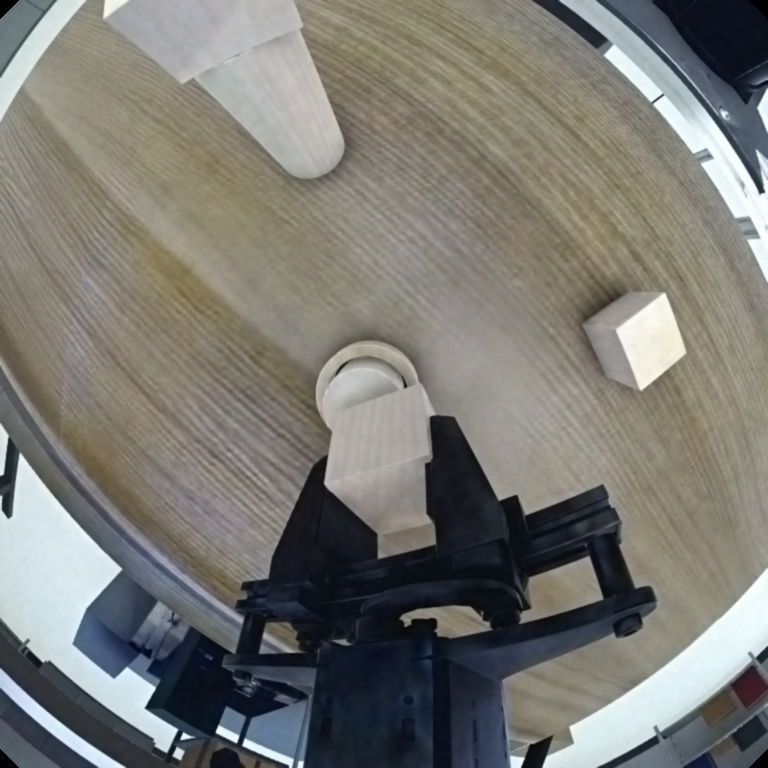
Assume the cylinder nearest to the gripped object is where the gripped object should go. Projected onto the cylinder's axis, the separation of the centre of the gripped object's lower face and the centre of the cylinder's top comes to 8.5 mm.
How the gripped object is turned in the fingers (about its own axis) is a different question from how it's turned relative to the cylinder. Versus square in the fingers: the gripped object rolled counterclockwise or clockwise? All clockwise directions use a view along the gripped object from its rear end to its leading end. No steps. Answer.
clockwise

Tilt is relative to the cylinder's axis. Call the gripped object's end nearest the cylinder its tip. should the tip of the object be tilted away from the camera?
yes

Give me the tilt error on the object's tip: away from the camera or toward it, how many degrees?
Toward the camera, 22°

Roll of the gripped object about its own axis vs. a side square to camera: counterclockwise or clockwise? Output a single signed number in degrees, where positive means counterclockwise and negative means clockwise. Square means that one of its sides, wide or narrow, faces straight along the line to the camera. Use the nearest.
22

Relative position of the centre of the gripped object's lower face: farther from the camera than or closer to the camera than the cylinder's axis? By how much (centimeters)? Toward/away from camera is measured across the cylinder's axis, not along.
0.23 cm farther

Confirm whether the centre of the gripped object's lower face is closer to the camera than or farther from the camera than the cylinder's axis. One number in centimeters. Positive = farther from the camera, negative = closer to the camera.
0.23

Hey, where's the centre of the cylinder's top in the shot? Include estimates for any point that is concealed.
(362, 409)

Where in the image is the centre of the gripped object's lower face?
(395, 429)

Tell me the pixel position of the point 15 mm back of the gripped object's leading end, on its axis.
(395, 463)

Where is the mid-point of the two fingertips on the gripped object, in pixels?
(398, 457)

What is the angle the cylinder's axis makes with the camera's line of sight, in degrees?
18

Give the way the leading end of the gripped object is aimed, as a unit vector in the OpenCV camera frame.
[0.01, -0.58, 0.81]

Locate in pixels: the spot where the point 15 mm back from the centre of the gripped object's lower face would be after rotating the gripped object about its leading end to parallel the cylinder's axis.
(394, 447)

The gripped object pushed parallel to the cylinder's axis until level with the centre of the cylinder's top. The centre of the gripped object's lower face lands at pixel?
(395, 421)
